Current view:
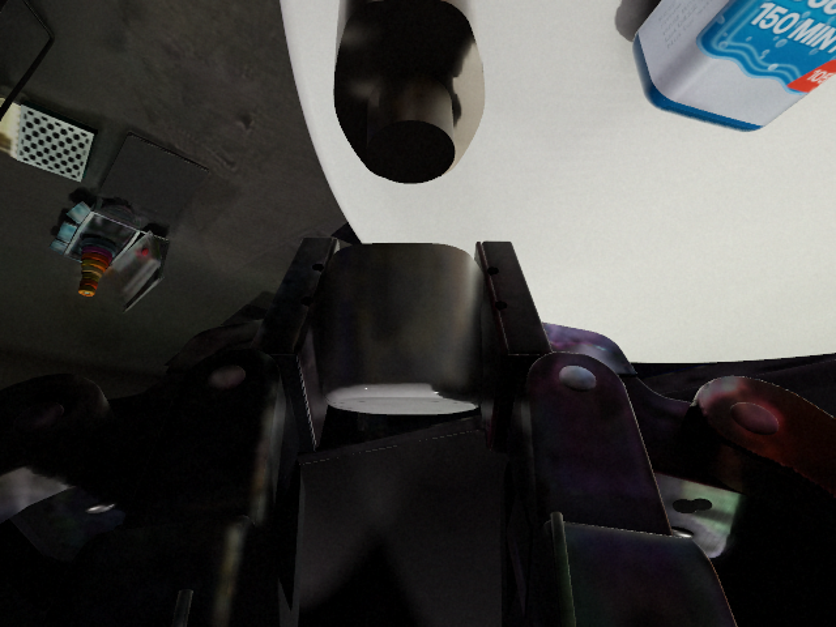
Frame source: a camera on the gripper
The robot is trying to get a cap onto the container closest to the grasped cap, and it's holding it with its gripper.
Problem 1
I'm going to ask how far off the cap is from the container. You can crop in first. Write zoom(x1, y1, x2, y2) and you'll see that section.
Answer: zoom(40, 60, 530, 550)
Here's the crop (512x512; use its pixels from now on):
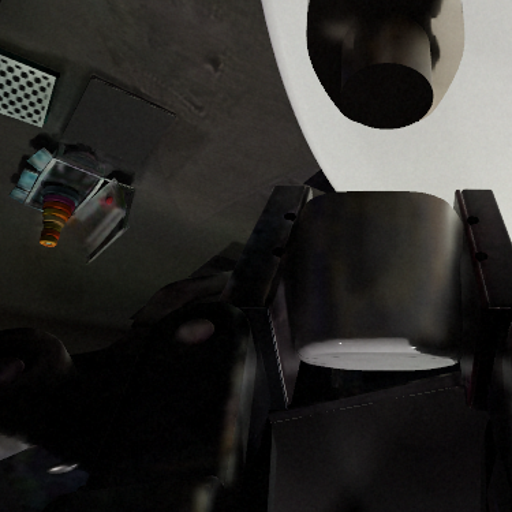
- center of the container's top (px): (388,99)
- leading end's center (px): (381,240)
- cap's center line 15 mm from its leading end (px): (381,317)
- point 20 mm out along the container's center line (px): (390,187)
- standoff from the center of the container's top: 26 mm
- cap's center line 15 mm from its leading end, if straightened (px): (382,315)
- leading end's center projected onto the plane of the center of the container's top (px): (380,132)

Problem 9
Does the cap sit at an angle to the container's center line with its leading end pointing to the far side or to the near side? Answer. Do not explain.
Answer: near side

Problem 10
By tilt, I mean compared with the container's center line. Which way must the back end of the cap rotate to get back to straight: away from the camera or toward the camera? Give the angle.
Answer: Toward the camera, 6.6°

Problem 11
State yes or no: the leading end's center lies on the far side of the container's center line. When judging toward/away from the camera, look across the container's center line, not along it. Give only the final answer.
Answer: yes

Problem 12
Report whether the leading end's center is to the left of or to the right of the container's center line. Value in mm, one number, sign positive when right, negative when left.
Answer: -2

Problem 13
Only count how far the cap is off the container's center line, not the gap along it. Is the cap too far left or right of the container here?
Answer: left
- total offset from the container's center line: 10 mm
